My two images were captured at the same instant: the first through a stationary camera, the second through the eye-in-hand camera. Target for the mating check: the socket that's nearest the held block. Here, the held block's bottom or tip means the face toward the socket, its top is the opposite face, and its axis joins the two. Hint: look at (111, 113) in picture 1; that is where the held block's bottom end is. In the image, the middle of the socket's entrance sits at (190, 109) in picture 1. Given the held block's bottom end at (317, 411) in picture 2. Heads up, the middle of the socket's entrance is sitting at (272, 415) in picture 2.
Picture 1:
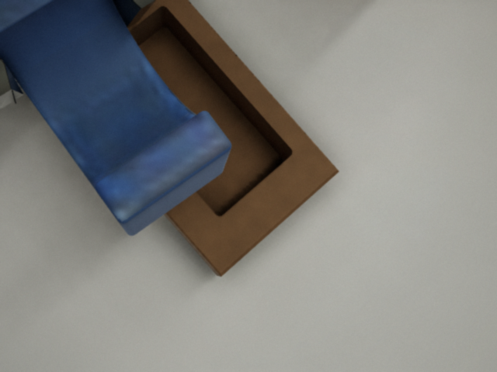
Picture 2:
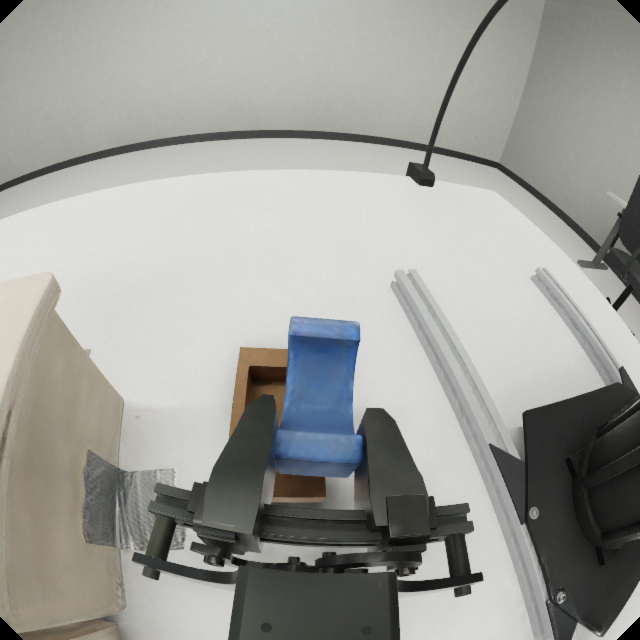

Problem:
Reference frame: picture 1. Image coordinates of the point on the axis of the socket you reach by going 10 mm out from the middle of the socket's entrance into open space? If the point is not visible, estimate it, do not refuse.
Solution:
(191, 101)
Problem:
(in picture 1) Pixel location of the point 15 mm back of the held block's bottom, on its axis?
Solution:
(104, 94)
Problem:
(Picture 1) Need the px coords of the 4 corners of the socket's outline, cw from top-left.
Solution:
(85, 65), (163, 4), (294, 152), (219, 218)
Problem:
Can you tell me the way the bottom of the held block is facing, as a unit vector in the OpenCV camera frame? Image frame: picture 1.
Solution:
[-0.11, 0.18, 0.98]
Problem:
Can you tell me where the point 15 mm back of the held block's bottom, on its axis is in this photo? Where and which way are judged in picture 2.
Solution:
(319, 397)
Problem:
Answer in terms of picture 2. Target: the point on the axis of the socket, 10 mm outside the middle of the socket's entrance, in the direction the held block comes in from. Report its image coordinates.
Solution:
(272, 407)
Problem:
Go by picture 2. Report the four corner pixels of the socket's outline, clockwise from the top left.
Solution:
(248, 365), (301, 367), (302, 471), (239, 469)
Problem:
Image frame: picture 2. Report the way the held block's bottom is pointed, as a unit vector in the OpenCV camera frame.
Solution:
[-0.07, 0.63, 0.78]
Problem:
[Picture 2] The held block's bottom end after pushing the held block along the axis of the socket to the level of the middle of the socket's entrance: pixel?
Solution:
(312, 430)
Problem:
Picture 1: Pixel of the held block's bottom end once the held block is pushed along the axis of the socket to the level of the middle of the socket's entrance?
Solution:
(119, 132)
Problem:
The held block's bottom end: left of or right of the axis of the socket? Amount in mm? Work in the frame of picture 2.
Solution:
21.4 mm right
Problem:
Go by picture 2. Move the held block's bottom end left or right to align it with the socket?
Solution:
Left
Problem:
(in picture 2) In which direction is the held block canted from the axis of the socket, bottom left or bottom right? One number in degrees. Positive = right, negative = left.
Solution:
2
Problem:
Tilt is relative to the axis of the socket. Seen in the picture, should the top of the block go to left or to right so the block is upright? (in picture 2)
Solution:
right
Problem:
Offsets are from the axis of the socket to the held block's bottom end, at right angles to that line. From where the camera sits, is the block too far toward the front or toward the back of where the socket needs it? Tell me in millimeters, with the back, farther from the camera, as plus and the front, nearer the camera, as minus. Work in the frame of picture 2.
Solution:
-7.1 mm
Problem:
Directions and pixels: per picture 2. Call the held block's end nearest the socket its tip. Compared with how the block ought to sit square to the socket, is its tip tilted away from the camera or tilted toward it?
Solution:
Away from the camera
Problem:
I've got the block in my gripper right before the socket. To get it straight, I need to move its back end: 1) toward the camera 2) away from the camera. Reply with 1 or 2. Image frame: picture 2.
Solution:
2
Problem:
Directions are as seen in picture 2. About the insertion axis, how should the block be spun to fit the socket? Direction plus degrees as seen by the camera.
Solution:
CCW 5°
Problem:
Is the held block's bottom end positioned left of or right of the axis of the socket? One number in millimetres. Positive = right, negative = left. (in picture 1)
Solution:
-21.2
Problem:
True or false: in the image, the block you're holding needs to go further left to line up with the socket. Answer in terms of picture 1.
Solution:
False
